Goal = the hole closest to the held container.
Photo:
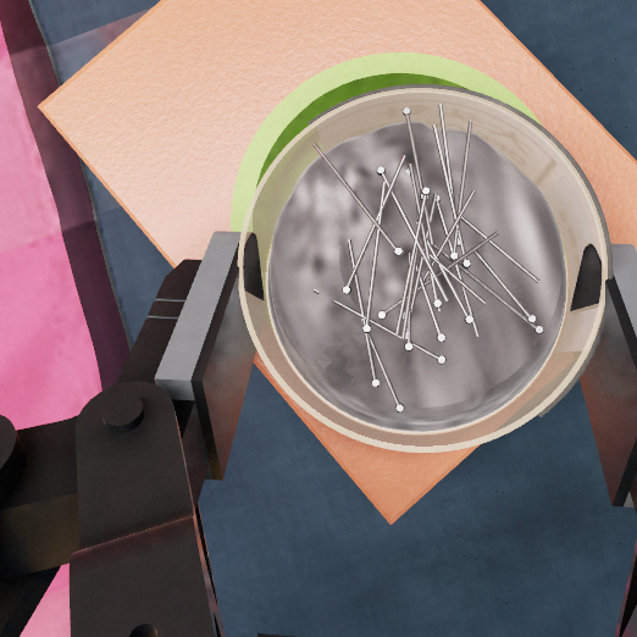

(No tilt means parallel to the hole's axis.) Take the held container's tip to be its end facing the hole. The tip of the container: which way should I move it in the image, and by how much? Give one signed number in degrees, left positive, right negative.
2°
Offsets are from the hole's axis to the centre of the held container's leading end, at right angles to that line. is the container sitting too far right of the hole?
yes
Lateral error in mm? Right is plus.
2 mm
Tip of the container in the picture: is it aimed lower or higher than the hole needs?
lower
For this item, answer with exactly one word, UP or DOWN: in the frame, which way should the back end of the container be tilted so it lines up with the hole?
DOWN
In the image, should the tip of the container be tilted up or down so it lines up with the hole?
up
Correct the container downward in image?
No
